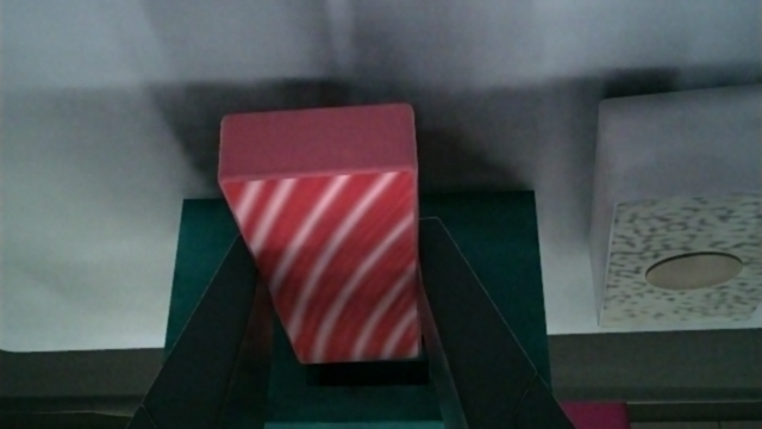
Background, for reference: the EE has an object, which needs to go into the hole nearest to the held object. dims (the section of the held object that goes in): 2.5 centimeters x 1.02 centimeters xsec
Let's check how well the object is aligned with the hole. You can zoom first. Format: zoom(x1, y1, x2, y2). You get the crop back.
zoom(170, 79, 520, 429)
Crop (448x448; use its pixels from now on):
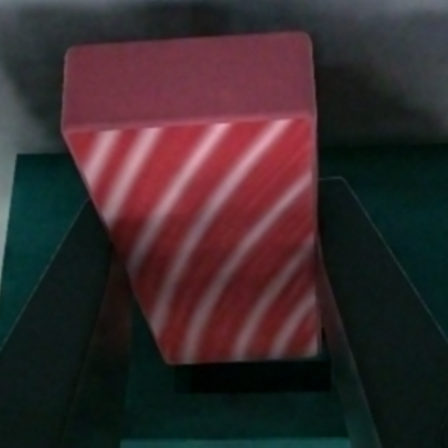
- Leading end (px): [242, 331]
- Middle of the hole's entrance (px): [252, 360]
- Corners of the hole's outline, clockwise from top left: [176, 329], [330, 327], [331, 391], [173, 393]
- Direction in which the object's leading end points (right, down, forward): [0.05, 0.47, 0.88]
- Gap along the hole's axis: 5.8 mm
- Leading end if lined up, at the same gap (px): [249, 349]
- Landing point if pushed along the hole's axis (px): [245, 342]
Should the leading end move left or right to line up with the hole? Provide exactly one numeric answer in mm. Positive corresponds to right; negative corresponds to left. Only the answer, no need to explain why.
0.4
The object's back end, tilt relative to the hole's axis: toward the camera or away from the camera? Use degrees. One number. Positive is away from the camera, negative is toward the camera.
1
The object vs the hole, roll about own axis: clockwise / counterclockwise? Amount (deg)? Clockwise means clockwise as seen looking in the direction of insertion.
3° counterclockwise
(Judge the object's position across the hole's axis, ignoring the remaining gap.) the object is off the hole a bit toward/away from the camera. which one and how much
away, 3.2 mm
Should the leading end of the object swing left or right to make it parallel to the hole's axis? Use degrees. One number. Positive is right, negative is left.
1
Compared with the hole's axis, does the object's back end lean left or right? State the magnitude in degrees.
1° right
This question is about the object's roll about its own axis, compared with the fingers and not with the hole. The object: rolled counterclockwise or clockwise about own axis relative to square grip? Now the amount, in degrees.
1° clockwise
